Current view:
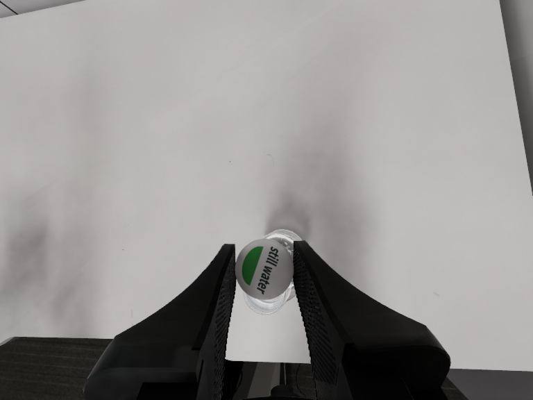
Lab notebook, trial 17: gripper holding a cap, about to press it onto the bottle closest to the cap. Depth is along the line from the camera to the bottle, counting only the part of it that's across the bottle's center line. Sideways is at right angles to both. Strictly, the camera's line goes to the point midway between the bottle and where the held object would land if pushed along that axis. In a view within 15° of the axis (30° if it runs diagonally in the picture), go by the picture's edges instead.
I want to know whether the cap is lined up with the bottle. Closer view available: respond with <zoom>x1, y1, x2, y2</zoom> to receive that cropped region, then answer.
<zoom>160, 190, 330, 360</zoom>
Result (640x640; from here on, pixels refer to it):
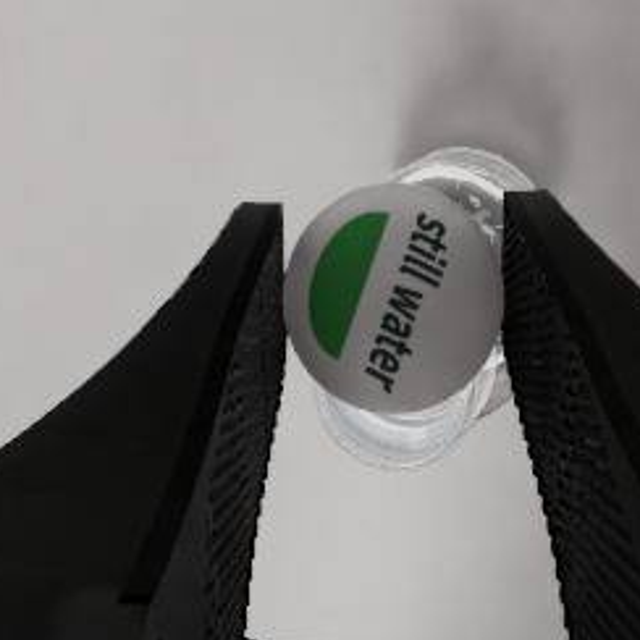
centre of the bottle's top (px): (391, 388)
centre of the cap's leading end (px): (393, 287)
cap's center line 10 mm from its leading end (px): (393, 295)
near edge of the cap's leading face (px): (444, 195)
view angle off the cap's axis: 6 deg
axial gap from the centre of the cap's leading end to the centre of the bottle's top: 0.65 cm
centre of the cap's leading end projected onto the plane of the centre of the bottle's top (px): (400, 278)
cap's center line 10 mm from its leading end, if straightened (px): (383, 302)
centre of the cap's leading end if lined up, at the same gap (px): (385, 403)
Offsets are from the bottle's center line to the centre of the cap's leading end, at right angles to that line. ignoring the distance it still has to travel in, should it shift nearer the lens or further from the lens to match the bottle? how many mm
further from the lens, 15.4 mm
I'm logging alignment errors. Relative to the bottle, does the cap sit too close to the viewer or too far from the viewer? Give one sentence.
It sits too close to the viewer.
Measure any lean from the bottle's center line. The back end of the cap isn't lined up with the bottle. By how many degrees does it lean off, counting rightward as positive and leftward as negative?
+5°
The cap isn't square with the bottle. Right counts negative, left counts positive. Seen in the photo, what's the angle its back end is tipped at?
-5°
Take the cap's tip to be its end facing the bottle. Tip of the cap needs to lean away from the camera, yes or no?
No
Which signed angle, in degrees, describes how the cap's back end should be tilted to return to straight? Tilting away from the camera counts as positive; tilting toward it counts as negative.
+9°
